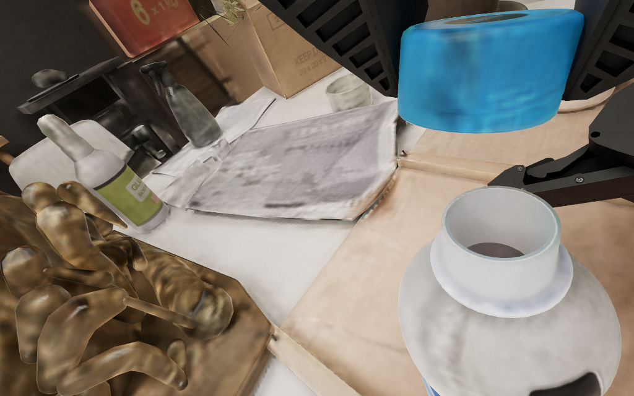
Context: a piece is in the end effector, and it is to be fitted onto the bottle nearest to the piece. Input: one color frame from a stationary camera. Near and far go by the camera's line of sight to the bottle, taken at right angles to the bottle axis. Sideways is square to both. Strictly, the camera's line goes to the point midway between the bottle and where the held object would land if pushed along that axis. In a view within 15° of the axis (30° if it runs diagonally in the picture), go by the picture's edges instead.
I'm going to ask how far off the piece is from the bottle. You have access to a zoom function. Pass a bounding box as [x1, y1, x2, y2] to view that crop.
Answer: [284, 0, 634, 350]
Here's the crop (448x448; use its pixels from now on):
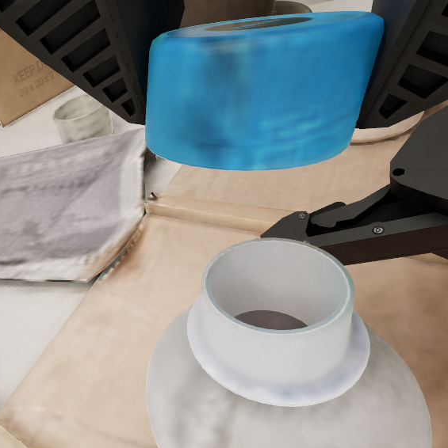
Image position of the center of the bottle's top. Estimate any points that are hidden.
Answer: [271, 282]
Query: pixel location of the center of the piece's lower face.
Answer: [237, 138]
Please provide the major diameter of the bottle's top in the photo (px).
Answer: 155 px
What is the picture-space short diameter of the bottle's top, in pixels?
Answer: 100 px
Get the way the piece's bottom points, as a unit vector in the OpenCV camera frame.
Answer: [0.12, 0.83, 0.54]
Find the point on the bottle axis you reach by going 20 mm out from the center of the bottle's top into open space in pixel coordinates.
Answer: [275, 200]
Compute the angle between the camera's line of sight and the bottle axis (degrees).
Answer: 40°
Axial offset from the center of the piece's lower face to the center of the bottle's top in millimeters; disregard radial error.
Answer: 25.6 mm
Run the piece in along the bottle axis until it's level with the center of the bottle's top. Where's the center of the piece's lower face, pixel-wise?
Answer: [240, 243]
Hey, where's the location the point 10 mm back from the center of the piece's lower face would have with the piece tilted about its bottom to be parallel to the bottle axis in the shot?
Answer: [235, 81]
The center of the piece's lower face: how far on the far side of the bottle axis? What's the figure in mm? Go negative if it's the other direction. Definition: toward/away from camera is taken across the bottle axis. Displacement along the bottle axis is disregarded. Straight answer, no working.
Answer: 10.6
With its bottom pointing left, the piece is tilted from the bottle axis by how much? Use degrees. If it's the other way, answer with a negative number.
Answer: 9
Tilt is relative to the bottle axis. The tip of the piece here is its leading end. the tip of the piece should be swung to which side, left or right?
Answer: right
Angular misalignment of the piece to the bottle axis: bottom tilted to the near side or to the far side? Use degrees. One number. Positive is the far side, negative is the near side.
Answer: -13
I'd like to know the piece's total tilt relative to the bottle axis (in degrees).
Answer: 16°
